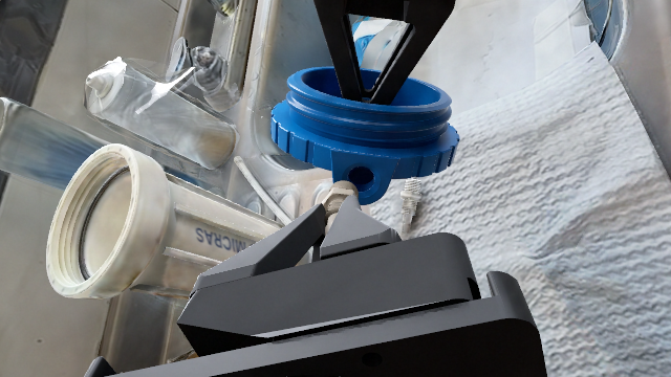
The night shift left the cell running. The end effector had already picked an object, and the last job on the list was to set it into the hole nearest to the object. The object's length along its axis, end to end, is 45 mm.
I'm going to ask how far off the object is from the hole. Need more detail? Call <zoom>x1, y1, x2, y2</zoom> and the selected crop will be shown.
<zoom>310, 120, 420, 230</zoom>
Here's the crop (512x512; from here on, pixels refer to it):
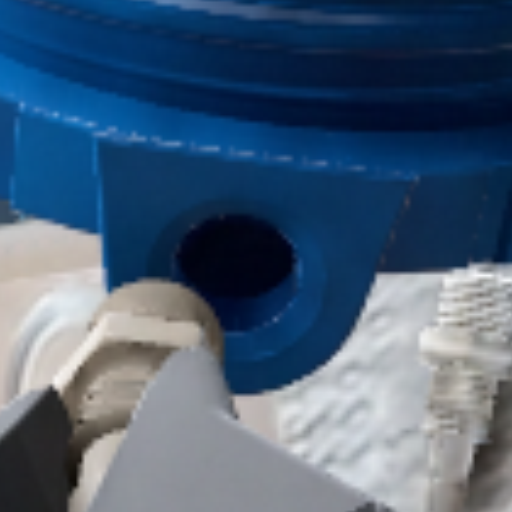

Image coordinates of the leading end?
[155, 342]

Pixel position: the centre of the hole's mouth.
[235, 281]

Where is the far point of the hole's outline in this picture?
[229, 354]

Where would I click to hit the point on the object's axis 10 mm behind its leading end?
[146, 383]

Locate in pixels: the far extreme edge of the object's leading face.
[151, 406]

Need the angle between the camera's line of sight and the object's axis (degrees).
23°

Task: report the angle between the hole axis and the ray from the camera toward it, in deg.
25°

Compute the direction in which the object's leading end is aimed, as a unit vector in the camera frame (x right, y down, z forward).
[0.10, -0.36, 0.93]

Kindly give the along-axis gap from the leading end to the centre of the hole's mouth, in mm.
22.5 mm

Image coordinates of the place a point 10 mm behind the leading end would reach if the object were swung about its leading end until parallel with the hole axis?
[150, 390]

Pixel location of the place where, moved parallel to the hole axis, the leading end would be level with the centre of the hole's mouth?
[165, 248]

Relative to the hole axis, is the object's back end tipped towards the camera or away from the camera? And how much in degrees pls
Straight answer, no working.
Towards, 4°

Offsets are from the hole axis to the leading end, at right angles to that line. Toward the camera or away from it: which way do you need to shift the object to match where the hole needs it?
Away

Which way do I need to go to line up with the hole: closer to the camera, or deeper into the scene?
Deeper into the scene.
